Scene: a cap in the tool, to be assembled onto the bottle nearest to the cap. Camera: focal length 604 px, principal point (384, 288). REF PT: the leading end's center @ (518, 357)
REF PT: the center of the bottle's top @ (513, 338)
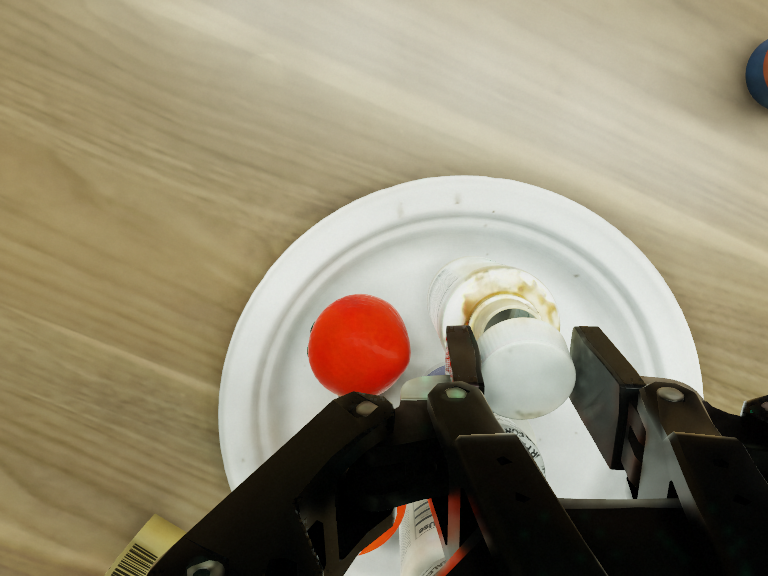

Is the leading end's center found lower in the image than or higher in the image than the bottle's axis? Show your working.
Leading end at (518, 357), bottle at (513, 338)
Gap along the axis ≈ 20.8 mm
Pushed straight on, it lands at (504, 342)
Its miss has a component of 3.7 px toward the bottom of the picture
Scale that way ≈ 3.13 px/mm
Offset = 3.7 / 3.13 = 1.2 mm
=> lower
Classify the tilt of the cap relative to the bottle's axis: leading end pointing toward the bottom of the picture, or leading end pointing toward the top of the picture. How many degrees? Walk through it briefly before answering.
Leading end at (518, 357)
10 mm back along its center line: (525, 379)
If it were straight, that would be at (526, 366)
The difference has a component of 14.0 px toward the bottom of the picture
At about 3.69 px/mm, that's 14.0 / 3.69 = 3.8 mm
Its tail end leans asin(3.8 / 10) = 22° that way, so its leading end points toward the top of the picture
=> 22° up
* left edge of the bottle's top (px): (478, 338)
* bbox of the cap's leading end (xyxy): [470, 316, 567, 395]
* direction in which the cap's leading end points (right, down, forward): [0.01, -0.49, 0.87]
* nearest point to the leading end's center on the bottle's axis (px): (528, 353)
